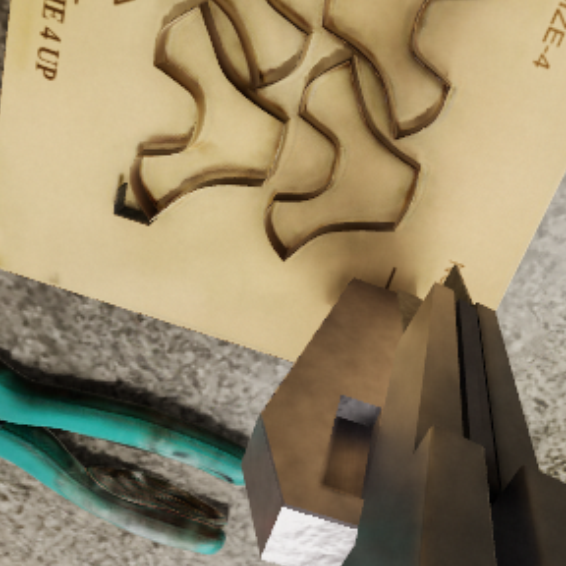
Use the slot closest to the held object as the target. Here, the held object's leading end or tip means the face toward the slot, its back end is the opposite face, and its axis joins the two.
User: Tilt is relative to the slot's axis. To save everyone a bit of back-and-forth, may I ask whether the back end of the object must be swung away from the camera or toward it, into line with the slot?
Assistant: Toward
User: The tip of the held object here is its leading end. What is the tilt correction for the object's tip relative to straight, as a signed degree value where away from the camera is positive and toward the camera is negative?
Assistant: +12°
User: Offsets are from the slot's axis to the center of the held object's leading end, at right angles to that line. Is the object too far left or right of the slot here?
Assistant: right
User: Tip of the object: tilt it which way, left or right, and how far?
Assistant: 5° to the right
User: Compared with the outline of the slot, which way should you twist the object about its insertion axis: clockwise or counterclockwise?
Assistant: Twist it clockwise.
